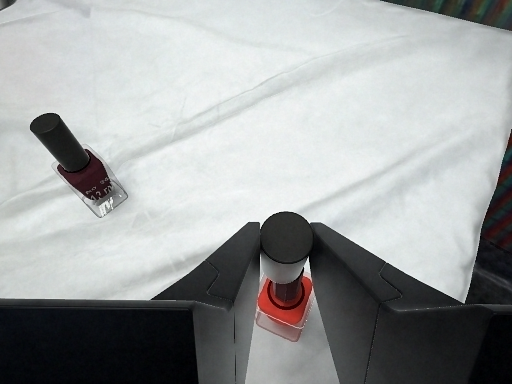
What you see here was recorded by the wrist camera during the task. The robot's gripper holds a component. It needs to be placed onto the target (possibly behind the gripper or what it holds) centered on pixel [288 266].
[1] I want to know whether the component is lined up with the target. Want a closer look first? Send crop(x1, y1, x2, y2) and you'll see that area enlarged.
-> crop(240, 190, 350, 300)
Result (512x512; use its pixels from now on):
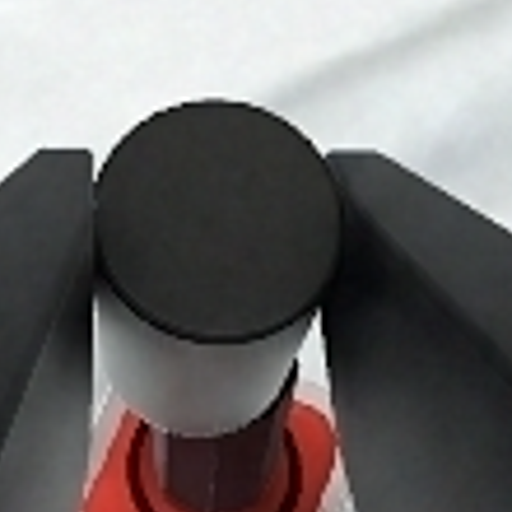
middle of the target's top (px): (225, 357)
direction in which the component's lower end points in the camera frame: [0.03, 0.43, 0.90]
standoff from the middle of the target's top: 1.4 mm
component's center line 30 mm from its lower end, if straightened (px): (205, 175)
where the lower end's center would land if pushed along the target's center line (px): (194, 343)
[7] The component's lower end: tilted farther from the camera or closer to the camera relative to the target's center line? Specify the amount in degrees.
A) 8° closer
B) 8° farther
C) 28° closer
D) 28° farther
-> B
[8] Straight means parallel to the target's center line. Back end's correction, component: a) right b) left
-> b
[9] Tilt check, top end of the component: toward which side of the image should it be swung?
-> Left
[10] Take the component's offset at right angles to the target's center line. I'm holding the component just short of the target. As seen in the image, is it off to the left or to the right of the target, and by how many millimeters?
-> To the left, 2.8 mm
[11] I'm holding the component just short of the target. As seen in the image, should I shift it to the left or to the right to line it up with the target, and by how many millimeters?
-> To the right, 2.8 mm
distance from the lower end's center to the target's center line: 2.9 mm
